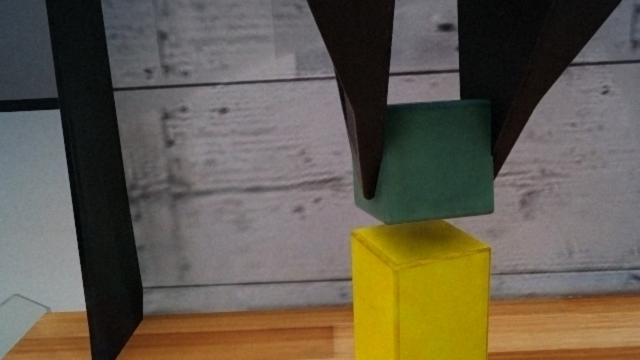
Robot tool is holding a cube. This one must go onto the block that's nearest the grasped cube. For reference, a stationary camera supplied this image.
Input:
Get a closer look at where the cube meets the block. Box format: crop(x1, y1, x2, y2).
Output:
crop(340, 40, 600, 300)
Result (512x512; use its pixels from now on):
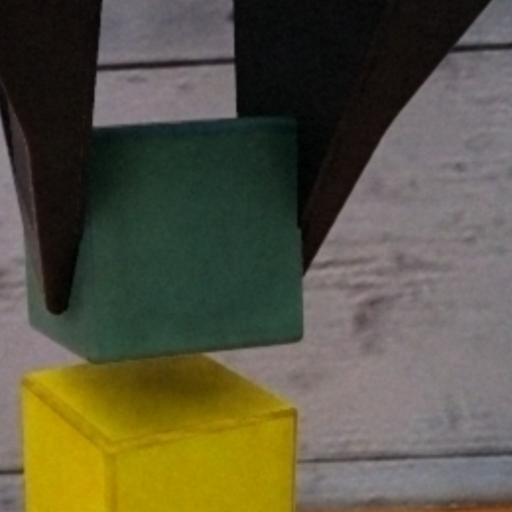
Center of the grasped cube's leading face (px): (157, 336)
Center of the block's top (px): (152, 388)
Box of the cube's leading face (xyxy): [27, 311, 307, 368]
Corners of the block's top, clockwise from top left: (18, 372), (188, 341), (301, 405), (107, 446)
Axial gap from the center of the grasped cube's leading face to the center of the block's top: 8 mm
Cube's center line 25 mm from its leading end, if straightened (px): (156, 157)
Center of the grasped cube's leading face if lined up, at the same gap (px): (151, 336)
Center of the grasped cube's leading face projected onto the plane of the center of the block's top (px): (157, 388)
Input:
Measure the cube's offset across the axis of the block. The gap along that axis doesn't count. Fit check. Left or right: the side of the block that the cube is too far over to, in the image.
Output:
Right
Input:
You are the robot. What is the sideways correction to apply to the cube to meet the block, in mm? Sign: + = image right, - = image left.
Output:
-1 mm
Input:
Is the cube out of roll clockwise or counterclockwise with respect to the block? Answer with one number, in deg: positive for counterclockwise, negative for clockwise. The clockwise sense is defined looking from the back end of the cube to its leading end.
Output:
-8
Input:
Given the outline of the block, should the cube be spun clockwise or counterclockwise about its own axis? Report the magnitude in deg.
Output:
Counterclockwise, 8°
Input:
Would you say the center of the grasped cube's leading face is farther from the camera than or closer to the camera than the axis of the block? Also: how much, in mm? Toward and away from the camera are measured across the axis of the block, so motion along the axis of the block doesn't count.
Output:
0 mm
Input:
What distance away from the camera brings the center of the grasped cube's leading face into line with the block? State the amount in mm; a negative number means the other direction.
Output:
0
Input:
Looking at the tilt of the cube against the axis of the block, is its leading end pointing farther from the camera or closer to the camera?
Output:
Closer
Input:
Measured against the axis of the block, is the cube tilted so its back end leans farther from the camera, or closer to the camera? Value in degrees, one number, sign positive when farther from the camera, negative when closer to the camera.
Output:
+9
